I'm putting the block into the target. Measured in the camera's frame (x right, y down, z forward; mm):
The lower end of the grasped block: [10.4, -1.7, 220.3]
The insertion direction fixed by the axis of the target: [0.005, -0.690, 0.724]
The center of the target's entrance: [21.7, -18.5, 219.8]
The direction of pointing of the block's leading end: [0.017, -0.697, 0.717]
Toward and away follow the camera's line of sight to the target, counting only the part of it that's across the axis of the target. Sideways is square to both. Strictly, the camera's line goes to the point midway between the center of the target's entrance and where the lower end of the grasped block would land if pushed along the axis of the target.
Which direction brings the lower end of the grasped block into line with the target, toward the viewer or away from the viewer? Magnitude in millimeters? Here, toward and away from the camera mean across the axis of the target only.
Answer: toward, 11.3 mm
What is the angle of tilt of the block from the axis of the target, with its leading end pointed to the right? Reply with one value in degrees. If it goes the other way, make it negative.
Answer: 1
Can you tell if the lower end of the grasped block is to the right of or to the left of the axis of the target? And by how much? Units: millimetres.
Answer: left, 12.5 mm
